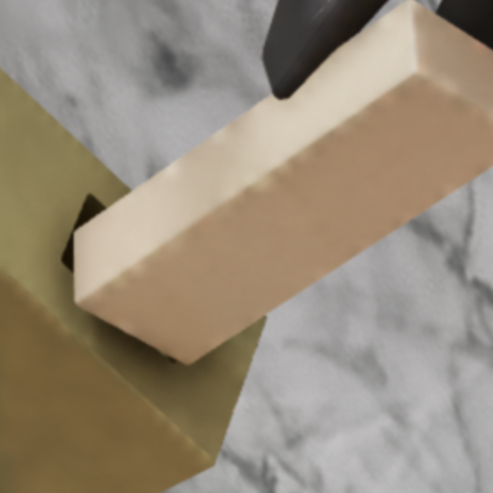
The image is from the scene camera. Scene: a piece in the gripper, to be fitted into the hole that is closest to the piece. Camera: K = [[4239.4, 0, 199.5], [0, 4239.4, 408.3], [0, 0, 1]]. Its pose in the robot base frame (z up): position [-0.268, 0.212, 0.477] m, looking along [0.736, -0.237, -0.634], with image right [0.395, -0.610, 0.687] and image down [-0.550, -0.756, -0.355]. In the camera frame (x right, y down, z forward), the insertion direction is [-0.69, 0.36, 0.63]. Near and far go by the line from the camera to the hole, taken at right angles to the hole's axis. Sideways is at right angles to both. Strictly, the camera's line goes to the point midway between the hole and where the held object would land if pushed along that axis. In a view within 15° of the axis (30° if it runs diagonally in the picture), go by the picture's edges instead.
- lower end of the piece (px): (129, 299)
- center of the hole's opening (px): (131, 278)
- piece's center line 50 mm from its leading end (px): (352, 149)
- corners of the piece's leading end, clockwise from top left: (71, 230), (185, 294), (188, 368), (72, 305)
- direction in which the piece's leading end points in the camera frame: [-0.69, 0.44, 0.57]
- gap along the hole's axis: 3 mm
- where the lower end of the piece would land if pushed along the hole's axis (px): (119, 305)
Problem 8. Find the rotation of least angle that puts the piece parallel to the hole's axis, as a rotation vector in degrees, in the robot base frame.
[3, -6, 0]
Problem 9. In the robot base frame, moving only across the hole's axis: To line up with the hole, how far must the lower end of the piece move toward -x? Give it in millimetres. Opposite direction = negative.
-7
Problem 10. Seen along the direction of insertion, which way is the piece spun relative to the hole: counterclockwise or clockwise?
It's spun counterclockwise.
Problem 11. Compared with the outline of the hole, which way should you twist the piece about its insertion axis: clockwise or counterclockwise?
Twist it clockwise.
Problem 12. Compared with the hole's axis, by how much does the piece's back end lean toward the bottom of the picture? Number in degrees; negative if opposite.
-4
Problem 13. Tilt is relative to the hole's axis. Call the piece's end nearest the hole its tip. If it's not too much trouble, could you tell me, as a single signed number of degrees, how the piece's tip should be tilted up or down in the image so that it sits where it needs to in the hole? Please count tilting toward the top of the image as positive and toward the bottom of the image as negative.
+4°
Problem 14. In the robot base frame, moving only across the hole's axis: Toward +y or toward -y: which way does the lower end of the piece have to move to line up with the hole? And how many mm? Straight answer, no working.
+y, 1 mm
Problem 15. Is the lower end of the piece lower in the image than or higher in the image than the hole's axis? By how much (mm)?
lower, 3 mm
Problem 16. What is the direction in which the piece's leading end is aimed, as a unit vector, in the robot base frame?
[-0.10, -0.05, -0.99]
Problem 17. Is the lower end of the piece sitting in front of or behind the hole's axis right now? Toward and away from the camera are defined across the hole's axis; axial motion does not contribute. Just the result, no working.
in front
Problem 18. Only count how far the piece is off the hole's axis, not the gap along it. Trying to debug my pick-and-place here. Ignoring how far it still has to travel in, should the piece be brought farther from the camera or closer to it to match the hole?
Farther
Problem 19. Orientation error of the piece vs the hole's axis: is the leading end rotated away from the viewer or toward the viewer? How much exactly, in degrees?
toward, 5°
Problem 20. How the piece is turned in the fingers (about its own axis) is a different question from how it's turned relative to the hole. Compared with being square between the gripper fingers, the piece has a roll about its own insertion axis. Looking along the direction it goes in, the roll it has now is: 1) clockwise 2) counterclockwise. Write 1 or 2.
2
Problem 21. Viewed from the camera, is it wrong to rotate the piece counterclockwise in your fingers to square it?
Yes
